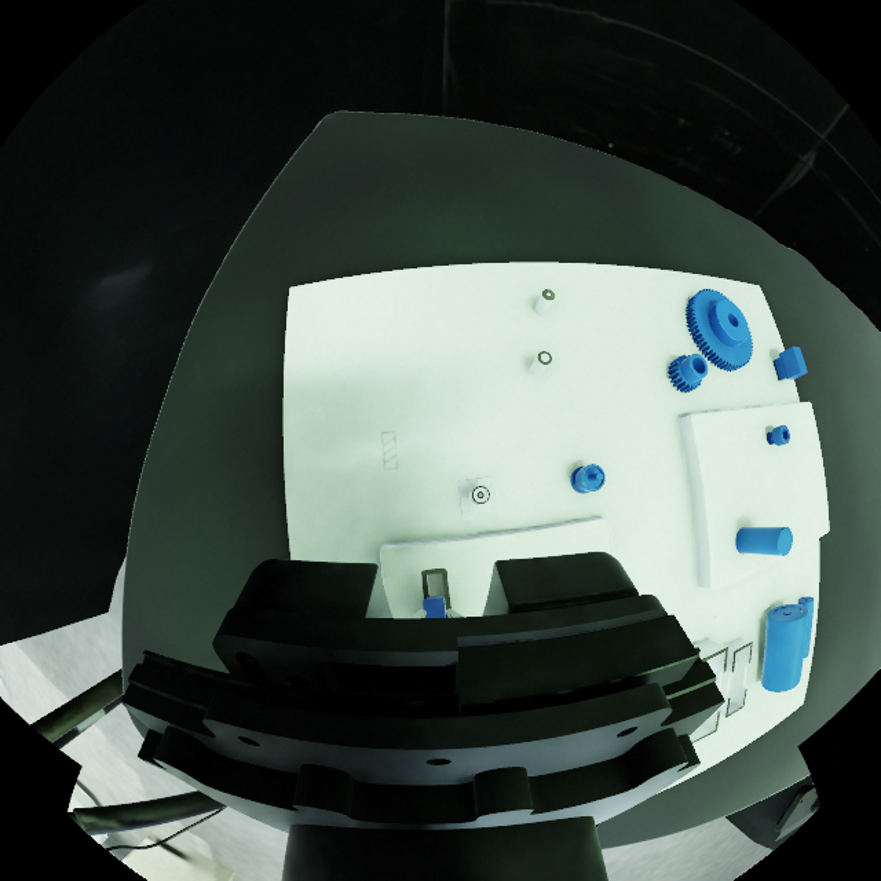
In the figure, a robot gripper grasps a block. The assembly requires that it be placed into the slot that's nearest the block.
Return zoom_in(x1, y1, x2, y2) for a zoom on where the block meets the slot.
zoom_in(350, 560, 490, 700)
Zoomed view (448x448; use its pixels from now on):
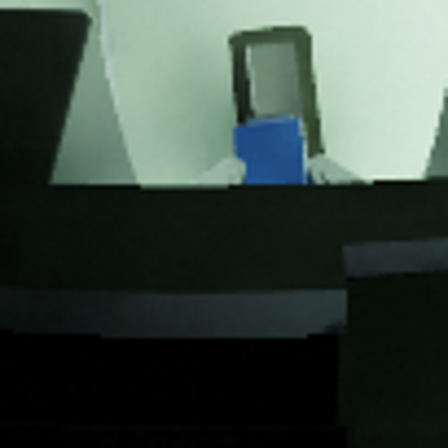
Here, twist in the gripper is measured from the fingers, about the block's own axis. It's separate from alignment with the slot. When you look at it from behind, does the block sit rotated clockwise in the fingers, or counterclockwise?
counterclockwise
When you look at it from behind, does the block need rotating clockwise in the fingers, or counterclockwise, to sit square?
clockwise
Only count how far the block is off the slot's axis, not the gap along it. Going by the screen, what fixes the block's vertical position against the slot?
Bring it higher
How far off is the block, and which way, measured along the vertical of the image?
10.3 mm toward the bottom
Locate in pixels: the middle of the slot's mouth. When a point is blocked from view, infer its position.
x=276, y=105
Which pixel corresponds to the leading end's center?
x=278, y=171
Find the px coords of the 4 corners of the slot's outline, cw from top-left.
x=245, y=46, x=295, y=41, x=308, y=163, x=259, y=168
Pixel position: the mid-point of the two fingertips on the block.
x=273, y=180
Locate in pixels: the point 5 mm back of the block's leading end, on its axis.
x=278, y=181
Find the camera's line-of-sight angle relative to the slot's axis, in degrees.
13
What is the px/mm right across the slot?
6.7
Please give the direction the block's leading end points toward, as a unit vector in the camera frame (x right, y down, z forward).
[-0.01, 0.17, 0.99]
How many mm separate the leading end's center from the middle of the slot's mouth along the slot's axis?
Hard to tell from nearly end-on: probably 0 to 16 mm. A side view would settle it.
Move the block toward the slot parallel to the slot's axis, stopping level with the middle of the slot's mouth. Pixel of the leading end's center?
x=278, y=169
